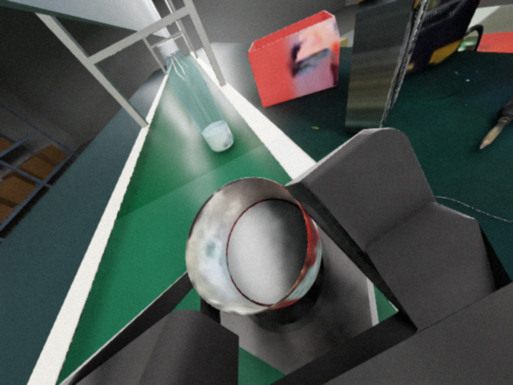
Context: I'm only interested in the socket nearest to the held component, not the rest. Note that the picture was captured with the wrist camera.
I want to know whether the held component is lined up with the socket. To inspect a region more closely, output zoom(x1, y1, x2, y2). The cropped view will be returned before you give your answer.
zoom(170, 140, 400, 370)
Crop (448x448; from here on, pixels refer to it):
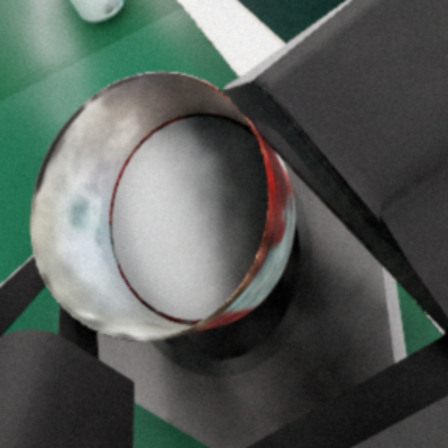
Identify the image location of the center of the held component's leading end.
(189, 204)
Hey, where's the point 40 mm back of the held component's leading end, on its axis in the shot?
(130, 181)
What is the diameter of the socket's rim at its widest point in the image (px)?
213 px
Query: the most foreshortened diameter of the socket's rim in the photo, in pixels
169 px
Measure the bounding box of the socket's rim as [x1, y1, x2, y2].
[130, 147, 299, 360]
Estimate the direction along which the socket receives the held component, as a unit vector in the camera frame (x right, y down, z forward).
[0.61, 0.45, 0.65]
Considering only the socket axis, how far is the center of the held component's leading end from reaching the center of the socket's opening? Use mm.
16.2 mm
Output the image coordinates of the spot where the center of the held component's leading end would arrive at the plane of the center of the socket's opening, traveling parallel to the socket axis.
(209, 212)
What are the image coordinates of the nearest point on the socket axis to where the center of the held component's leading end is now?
(178, 230)
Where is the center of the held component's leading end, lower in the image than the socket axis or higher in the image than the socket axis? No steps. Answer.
higher
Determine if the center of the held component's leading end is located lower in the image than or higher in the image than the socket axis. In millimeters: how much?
higher, 10.9 mm
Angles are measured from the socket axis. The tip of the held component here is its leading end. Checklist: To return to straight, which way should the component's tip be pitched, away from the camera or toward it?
The tip should be pitched 7° toward the camera.
